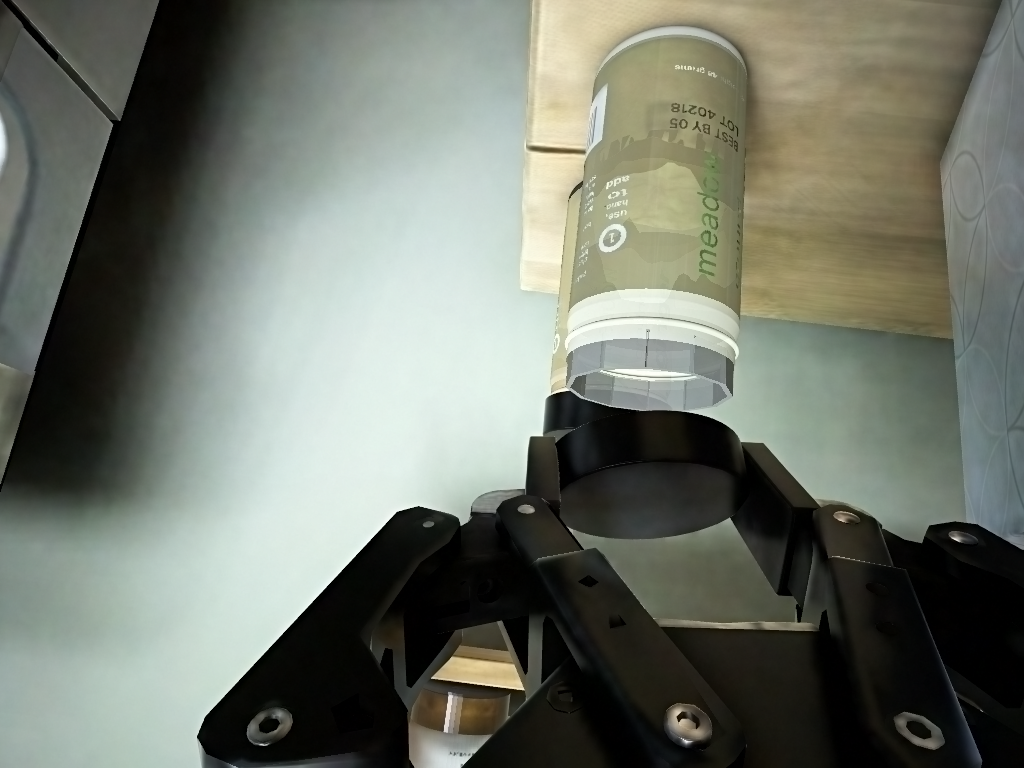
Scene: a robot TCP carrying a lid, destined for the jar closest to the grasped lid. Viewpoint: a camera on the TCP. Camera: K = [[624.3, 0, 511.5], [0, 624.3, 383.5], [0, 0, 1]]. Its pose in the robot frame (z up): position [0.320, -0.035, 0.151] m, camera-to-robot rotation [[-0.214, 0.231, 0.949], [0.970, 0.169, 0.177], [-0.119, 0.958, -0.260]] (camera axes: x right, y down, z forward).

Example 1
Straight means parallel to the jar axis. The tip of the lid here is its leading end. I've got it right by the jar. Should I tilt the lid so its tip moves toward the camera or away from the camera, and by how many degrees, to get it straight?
Tip toward the camera, 18°
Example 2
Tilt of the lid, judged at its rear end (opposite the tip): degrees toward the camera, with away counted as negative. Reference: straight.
18°
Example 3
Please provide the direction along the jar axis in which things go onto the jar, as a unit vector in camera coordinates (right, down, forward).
[0.12, -0.96, 0.26]
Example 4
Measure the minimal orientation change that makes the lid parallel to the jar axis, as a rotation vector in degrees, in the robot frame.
[2, 20, 0]
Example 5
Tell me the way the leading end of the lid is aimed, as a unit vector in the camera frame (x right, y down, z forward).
[0.01, -0.82, 0.57]
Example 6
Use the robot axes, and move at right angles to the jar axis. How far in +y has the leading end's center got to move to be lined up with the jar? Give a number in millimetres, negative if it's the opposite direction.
-0.2
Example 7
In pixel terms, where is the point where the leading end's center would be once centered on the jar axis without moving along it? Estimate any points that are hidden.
(641, 459)
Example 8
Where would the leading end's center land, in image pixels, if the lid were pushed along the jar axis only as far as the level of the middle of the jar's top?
(646, 392)
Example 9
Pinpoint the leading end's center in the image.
(641, 459)
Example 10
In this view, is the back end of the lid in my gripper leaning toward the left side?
No
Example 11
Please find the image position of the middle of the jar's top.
(646, 391)
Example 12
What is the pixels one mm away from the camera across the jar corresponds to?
1.0
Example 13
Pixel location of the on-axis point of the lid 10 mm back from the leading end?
(646, 494)
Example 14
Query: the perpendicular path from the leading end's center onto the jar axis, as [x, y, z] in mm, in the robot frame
[-0.5, -0.2, 0.0]
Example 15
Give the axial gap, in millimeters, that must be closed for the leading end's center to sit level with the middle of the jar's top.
18.6 mm
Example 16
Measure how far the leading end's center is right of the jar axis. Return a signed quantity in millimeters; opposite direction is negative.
0.0
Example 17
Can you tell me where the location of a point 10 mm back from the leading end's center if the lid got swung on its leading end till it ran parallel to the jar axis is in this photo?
(639, 497)
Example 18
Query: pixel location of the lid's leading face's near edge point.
(639, 409)
